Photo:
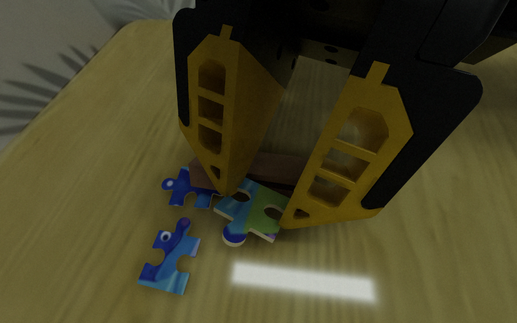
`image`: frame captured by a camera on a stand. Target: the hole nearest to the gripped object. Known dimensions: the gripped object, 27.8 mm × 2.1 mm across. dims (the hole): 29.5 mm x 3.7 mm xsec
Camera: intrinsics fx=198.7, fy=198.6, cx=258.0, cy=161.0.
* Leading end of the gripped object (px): [267, 189]
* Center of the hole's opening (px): [270, 184]
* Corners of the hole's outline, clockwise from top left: [244, 177], [297, 186], [296, 191], [243, 183]
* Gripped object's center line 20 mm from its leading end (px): [251, 211]
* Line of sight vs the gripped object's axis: 36°
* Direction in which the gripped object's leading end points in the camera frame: [0.40, -0.36, 0.85]
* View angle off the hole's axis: 34°
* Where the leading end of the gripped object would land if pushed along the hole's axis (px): [269, 184]
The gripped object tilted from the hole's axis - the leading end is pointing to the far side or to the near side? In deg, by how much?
Far side, 1°
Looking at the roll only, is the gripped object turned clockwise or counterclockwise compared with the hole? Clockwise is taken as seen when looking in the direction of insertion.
Clockwise
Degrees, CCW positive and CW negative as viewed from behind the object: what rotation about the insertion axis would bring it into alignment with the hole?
11°
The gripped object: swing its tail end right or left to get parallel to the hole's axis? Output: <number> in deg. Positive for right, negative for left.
12
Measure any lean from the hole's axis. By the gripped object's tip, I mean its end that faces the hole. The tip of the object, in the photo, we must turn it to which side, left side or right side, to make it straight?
left
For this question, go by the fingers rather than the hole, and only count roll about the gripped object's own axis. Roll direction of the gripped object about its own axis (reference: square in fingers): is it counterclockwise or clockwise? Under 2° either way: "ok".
ok
